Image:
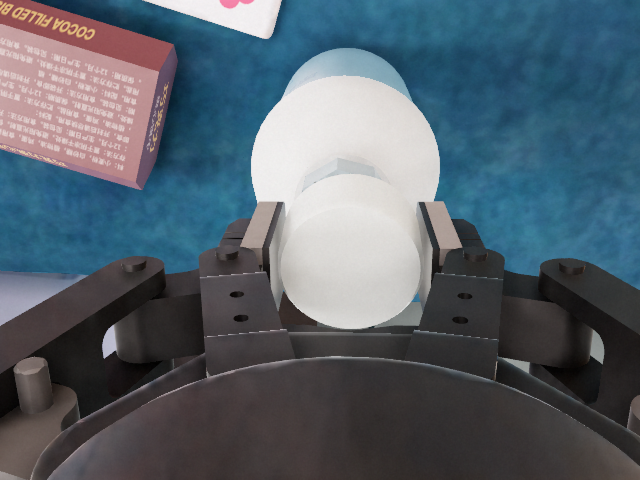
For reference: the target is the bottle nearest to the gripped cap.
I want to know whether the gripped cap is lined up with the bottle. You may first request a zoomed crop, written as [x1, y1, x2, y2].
[260, 70, 530, 340]
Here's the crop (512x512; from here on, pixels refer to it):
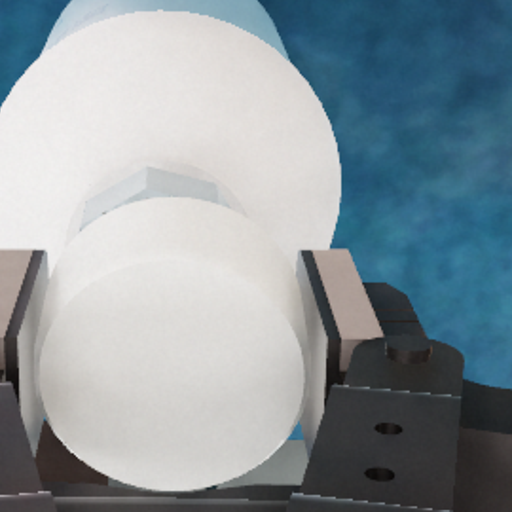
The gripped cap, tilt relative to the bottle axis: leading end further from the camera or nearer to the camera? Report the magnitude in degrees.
nearer, 6.4°
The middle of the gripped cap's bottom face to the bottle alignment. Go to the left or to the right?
left
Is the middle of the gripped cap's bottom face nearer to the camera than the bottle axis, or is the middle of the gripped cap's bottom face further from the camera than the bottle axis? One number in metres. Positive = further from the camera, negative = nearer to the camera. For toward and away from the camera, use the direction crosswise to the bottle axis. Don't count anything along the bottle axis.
-0.0040
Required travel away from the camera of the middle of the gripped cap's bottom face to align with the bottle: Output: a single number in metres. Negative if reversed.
0.0040
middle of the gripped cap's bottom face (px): (173, 317)
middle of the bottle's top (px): (159, 280)
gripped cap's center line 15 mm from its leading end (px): (171, 369)
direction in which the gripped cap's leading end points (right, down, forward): [0.06, -0.46, 0.89]
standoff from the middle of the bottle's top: 0.0265 m
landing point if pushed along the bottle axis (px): (172, 257)
